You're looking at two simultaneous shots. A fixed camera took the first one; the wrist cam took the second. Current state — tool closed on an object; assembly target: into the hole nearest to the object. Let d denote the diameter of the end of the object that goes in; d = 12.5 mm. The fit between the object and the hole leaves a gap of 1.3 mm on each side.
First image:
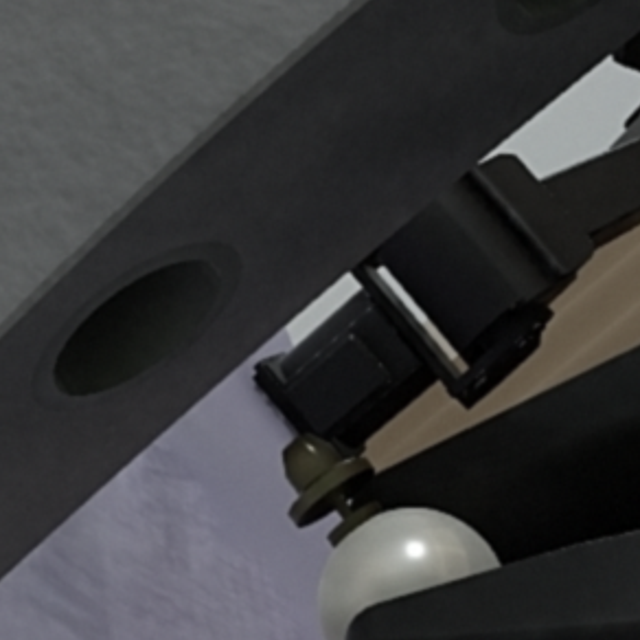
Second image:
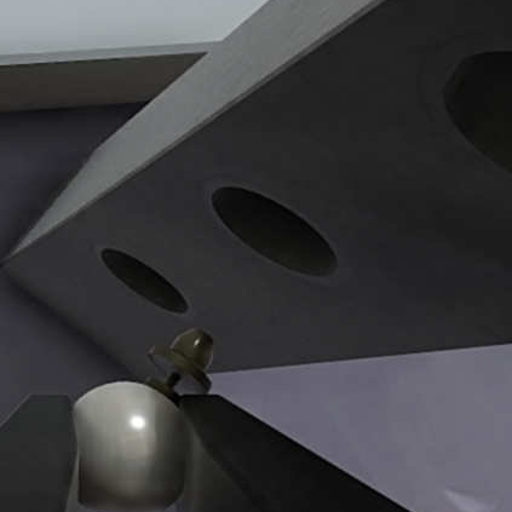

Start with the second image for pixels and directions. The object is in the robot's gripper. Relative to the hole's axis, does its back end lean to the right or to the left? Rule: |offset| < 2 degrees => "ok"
ok

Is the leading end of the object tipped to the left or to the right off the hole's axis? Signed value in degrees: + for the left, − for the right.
-1

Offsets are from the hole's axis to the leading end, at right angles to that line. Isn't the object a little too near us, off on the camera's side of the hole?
Yes

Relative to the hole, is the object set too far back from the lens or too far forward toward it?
Too far forward toward the lens, 4.7 mm.

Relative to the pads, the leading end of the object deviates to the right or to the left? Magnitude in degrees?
Right, 36 degrees

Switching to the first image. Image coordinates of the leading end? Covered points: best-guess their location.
x=294, y=441

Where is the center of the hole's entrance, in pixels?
x=139, y=330

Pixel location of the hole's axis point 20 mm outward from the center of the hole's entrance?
x=294, y=540

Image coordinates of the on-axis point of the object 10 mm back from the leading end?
x=378, y=556

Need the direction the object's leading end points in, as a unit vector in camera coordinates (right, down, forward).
[-0.56, -0.80, 0.19]

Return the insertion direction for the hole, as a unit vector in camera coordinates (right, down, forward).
[-0.57, -0.80, 0.18]

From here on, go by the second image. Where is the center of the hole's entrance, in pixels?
x=272, y=232

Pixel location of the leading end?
x=205, y=333

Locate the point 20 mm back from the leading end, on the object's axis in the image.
x=89, y=504

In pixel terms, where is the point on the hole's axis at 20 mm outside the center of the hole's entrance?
x=170, y=385

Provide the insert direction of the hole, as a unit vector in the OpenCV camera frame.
[0.58, -0.76, 0.28]

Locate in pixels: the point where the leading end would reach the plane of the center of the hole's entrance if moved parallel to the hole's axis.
x=282, y=218

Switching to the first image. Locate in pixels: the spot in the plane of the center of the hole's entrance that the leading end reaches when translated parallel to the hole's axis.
x=176, y=286

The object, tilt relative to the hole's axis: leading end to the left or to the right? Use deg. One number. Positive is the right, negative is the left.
0

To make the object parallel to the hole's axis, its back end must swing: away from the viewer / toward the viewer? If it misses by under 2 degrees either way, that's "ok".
ok
